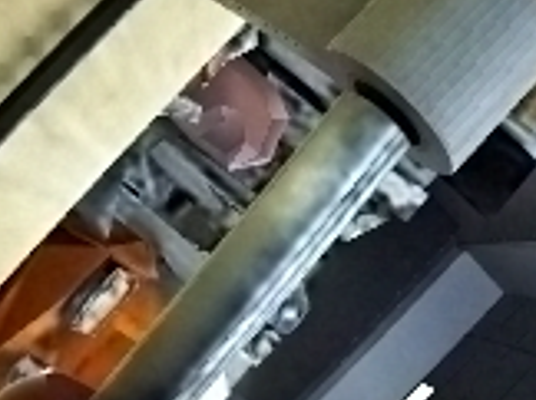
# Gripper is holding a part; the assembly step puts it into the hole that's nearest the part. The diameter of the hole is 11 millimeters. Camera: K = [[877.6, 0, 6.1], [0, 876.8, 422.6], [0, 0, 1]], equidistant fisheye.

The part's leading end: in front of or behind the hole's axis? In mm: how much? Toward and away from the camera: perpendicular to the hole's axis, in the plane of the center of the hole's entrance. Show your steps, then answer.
Leading end at (377,118), hole at (387,112)
Gap along the axis ≈ 2.1 mm
Pushed straight in, it lands at (388,106)
Its miss has a component of 5.4 px toward the viewer
Scale that way ≈ 2.01 px/mm
Offset = 5.4 / 2.01 = 2.7 mm
=> 2.7 mm in front

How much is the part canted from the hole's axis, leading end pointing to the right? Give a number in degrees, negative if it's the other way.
-4

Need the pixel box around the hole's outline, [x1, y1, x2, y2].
[353, 80, 421, 145]

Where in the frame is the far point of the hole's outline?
(380,120)

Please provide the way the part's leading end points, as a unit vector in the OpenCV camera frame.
[0.61, -0.74, -0.30]

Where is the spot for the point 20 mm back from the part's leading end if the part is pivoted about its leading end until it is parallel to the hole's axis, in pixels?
(265,236)

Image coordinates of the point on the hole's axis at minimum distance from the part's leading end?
(376,124)
